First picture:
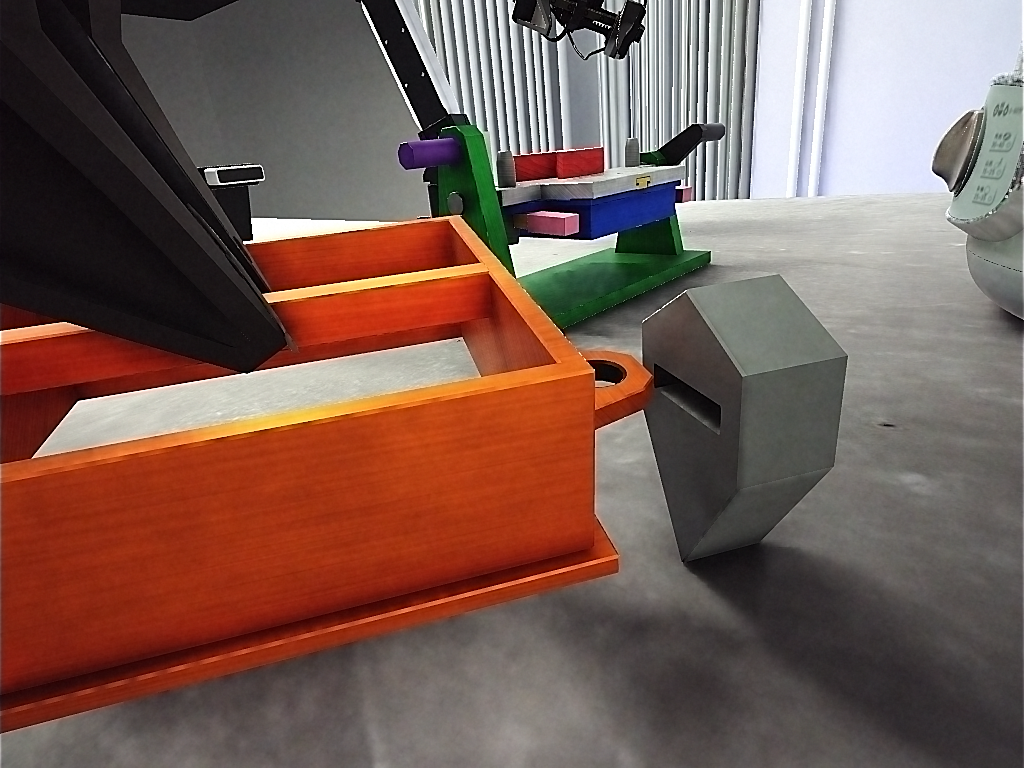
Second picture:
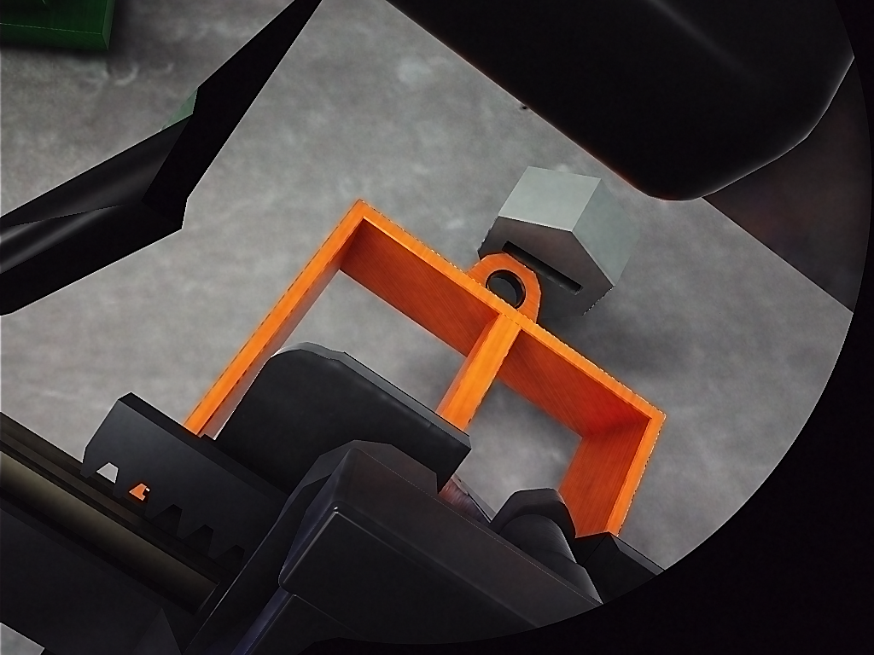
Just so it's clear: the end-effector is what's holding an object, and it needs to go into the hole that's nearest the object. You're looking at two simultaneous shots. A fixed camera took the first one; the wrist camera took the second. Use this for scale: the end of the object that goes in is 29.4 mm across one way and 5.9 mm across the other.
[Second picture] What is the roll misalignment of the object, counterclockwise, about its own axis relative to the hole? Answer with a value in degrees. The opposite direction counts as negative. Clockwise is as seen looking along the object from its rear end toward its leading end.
-7.3
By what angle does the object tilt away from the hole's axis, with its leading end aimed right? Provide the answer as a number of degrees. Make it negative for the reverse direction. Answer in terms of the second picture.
0.0
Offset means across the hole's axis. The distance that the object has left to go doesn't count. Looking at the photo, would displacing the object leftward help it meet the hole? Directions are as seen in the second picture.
No
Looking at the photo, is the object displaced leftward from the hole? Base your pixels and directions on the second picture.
Yes
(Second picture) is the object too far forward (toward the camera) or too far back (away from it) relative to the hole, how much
too far forward, 5 mm
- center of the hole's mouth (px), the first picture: (683,395)
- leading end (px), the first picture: (642,375)
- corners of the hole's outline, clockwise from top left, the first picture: (654,362), (721,406), (719,435), (654,387)
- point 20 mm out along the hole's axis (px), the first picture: (606,411)
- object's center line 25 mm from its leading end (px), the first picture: (545,393)
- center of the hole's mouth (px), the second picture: (541,268)
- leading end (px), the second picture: (517,266)
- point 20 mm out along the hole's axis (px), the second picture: (517,312)
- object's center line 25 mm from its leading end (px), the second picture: (484,323)
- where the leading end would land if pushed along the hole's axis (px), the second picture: (526,251)
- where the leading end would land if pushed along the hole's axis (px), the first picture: (668,370)
